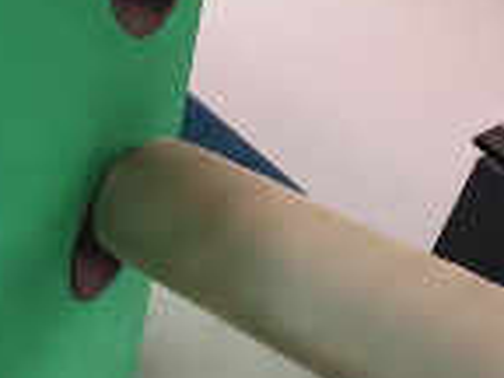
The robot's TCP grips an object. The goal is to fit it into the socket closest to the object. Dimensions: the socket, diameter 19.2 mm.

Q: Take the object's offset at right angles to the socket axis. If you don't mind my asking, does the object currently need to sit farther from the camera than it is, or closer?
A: farther
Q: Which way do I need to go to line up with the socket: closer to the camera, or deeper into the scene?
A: Deeper into the scene.
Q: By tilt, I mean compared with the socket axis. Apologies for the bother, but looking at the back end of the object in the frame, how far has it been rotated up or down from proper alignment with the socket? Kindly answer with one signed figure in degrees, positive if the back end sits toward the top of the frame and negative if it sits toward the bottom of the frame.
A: -10°
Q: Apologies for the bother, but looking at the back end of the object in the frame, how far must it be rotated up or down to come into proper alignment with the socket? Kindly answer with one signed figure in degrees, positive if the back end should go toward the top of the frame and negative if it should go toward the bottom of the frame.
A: +10°
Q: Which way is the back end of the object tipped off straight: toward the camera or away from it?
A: The back end is tipped toward the camera.
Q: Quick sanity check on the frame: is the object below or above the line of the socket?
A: Above
